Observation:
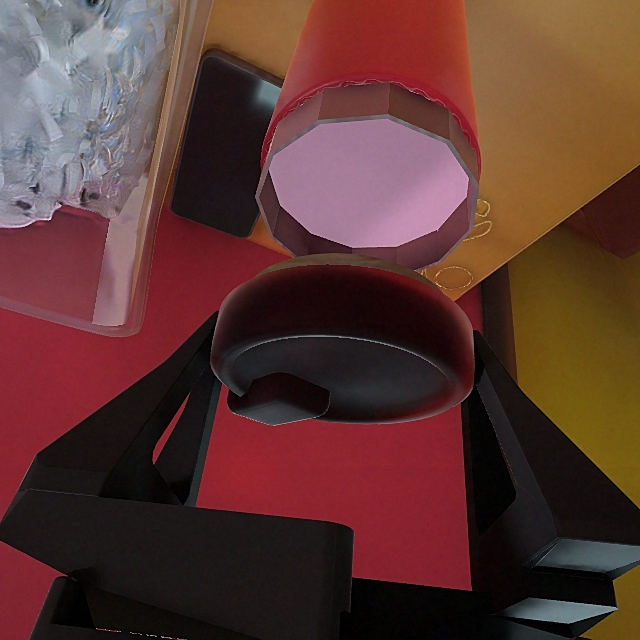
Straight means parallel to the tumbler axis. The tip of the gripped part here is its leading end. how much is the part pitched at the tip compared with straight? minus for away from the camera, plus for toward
+4°

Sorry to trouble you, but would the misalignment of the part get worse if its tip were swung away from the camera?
No

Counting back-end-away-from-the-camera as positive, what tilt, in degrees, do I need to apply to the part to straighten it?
-4 degrees

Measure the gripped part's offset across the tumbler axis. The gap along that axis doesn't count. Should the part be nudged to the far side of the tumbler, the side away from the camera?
No

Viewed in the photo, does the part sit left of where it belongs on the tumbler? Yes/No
Yes

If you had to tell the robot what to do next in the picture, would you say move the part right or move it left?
I'd say move it right.

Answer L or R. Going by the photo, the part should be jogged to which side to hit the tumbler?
R
